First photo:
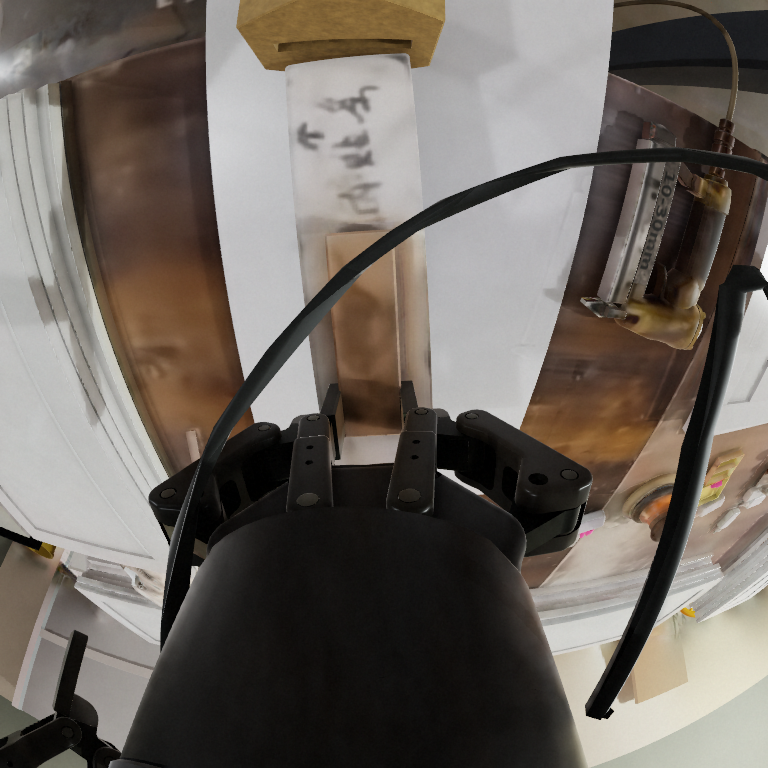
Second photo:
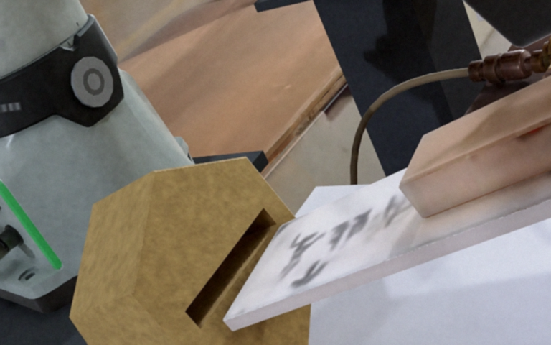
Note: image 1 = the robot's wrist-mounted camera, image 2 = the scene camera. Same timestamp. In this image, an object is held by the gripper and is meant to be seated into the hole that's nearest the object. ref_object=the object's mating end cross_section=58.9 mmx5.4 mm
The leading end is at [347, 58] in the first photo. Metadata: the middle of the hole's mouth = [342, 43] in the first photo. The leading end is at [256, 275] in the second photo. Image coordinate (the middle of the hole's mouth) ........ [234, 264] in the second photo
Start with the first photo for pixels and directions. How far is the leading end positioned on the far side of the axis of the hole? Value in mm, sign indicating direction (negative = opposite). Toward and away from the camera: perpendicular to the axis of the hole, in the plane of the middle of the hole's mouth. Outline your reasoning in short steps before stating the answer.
The first photo: leading end at [347, 58], hole at [342, 43]
The second photo: leading end at [256, 275], hole at [234, 264]
Let g be the gap along the axis, d the offset away from the first photo's camera, and s the offset to the right in the first photo
s ≈ 2.3 mm
In the first photo it looks 8.2 mm out along the axis: 0.87 g + 0.49 d = 8.2
In the second photo it looks 7.0 mm across the axis (down is positive): 0.93 d - 0.37 s = 7.0
Solving: g = 4.7 mm, d = 8.4 mm
=> 8.4

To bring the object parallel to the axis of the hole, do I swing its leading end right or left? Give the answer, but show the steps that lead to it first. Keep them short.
Leading end at [347, 58]
50 mm back along its center line: [353, 151]
If it were straight, that would be at [343, 151]
The difference has a component of 9.0 px right
At about 2.18 px/mm, that's 9.0 / 2.18 = 4.1 mm
Its back end leans asin(4.1 / 50) = 5° that way, so its leading end points left
=> right
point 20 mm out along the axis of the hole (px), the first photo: [341, 78]
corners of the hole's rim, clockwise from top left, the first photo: [273, 44], [412, 40], [411, 48], [277, 52]
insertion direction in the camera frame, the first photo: [0.02, -0.93, -0.36]
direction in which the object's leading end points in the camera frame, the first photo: [-0.06, -0.93, -0.36]
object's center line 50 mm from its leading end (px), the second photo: [350, 237]
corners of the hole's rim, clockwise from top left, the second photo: [263, 207], [276, 223], [200, 329], [184, 311]
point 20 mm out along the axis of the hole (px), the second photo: [266, 252]
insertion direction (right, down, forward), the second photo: [-0.65, 0.30, 0.70]
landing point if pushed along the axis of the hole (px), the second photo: [249, 277]
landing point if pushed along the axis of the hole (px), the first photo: [347, 51]

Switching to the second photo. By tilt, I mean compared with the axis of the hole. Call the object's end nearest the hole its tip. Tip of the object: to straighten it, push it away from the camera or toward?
Away

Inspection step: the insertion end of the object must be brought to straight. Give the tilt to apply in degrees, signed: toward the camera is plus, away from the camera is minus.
-4°
